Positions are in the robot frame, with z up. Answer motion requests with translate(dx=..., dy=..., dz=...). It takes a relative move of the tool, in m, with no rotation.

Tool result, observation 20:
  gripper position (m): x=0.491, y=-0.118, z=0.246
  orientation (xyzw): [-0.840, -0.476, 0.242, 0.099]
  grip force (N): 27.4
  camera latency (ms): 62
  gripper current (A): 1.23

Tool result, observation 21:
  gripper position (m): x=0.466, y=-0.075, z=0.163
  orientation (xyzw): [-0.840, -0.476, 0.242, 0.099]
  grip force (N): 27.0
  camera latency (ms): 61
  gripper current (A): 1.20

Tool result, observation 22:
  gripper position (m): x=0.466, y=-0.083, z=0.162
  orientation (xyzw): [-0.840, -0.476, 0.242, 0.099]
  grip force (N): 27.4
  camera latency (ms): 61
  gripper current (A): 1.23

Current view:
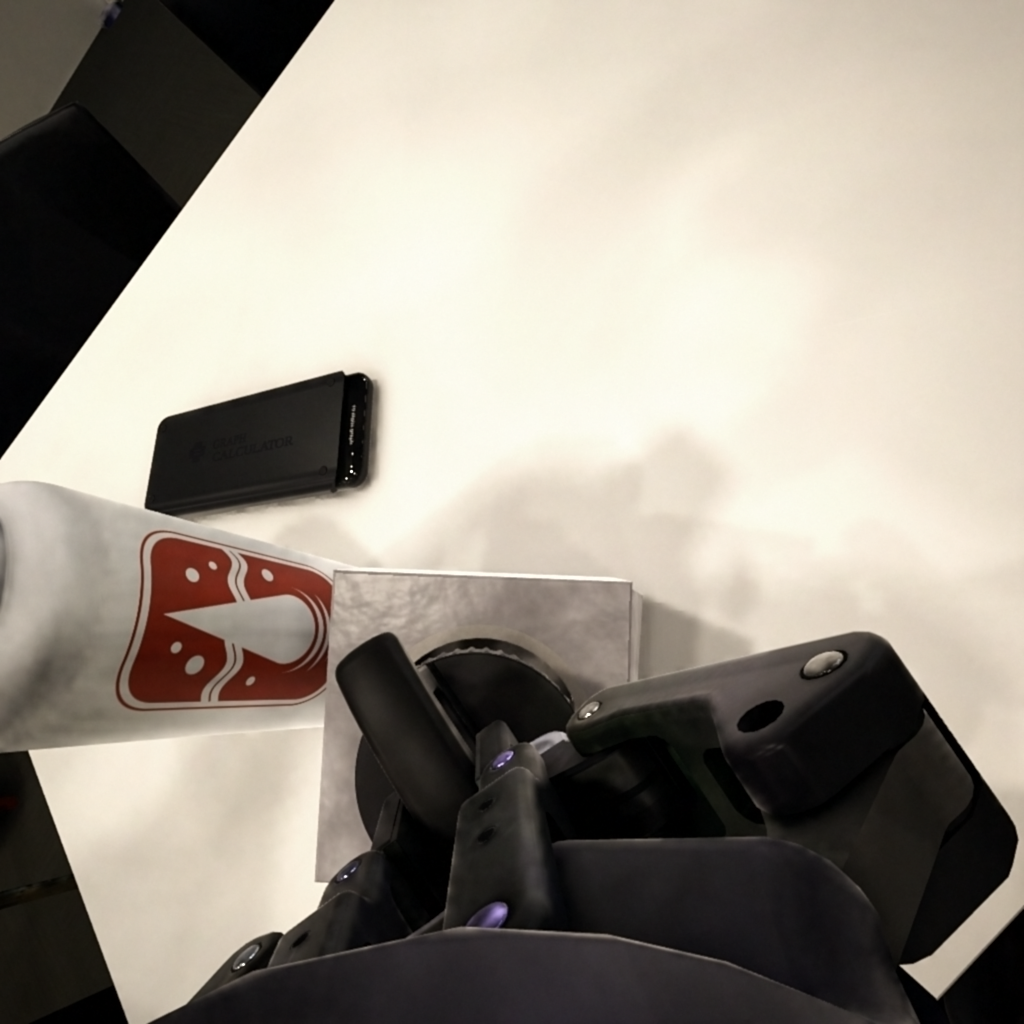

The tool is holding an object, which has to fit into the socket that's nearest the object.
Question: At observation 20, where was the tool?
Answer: x=0.491, y=-0.118, z=0.246
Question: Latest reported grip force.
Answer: 27.4 N
